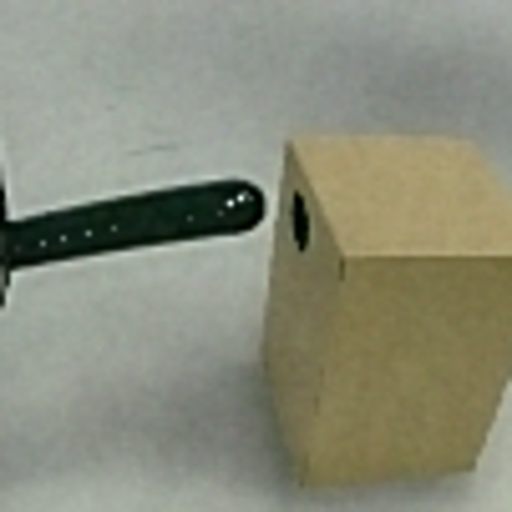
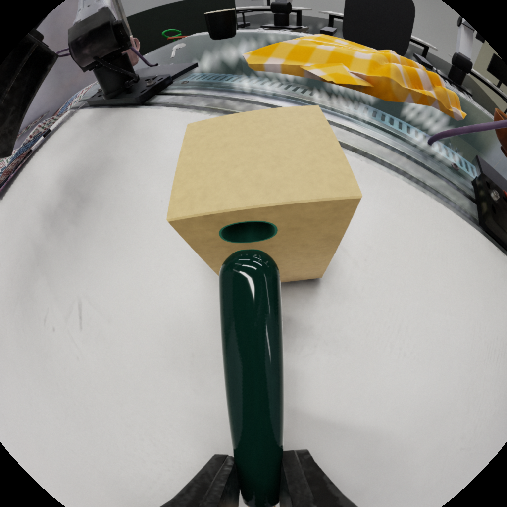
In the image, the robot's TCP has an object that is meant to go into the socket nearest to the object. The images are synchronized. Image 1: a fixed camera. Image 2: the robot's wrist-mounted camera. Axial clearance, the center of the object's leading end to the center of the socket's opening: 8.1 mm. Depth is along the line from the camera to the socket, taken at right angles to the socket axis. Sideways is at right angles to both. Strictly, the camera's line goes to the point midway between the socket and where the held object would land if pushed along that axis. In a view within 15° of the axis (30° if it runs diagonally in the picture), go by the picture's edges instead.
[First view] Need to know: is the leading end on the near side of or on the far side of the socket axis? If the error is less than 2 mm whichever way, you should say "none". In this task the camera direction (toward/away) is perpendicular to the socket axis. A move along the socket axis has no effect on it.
near side
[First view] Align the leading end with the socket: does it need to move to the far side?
yes
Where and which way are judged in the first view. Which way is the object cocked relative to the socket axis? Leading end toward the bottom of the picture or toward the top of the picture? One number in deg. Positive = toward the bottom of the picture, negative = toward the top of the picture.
-5.6
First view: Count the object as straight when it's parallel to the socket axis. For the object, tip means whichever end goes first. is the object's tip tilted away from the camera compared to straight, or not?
no
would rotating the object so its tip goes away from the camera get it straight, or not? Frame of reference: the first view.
yes
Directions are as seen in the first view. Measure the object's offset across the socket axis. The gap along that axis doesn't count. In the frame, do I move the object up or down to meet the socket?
down
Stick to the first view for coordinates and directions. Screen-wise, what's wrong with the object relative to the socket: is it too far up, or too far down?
It's too far up on the screen.
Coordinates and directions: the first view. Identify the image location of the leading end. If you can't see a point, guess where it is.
[265, 202]
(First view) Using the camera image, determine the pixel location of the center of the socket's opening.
[299, 222]
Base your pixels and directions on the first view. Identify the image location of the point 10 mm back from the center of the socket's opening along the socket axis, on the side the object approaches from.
[254, 223]
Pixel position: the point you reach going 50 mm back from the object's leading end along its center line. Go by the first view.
[27, 242]
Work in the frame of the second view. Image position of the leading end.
[248, 250]
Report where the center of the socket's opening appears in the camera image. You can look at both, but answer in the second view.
[248, 232]
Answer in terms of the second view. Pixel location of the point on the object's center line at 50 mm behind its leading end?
[257, 445]
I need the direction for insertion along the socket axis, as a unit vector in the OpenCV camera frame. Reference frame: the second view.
[-0.06, -0.92, 0.40]
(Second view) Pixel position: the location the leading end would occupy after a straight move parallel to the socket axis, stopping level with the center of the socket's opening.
[246, 222]
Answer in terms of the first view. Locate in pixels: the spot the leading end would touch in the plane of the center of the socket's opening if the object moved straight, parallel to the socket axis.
[303, 201]
